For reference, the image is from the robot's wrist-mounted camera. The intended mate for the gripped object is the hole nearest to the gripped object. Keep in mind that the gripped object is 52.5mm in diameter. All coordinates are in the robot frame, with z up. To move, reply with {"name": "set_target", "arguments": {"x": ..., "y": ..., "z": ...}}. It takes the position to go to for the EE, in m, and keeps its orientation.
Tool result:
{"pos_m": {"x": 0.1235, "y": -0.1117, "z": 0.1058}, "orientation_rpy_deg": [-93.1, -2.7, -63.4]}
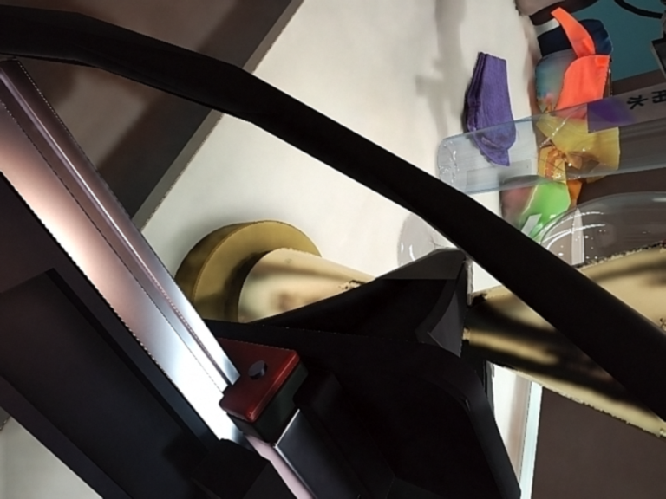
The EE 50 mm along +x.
{"name": "set_target", "arguments": {"x": 0.1735, "y": -0.1117, "z": 0.1058}}
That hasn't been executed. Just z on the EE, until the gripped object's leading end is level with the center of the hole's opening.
{"name": "set_target", "arguments": {"x": 0.1235, "y": -0.1117, "z": 0.0889}}
